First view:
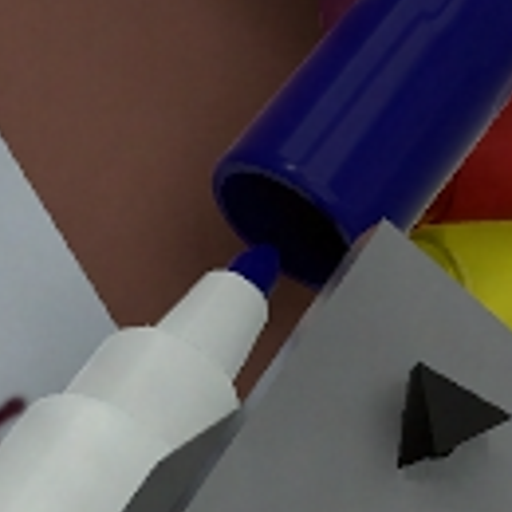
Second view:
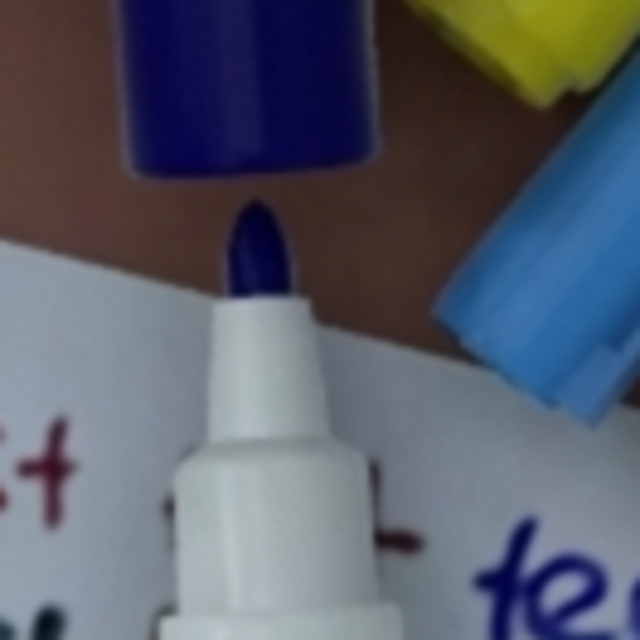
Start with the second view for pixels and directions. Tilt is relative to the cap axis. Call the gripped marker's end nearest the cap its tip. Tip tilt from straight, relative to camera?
14° away from the camera.

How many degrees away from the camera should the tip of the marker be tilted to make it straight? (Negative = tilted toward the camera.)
-14°

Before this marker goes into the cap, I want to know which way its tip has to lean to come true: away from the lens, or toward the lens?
Toward the lens
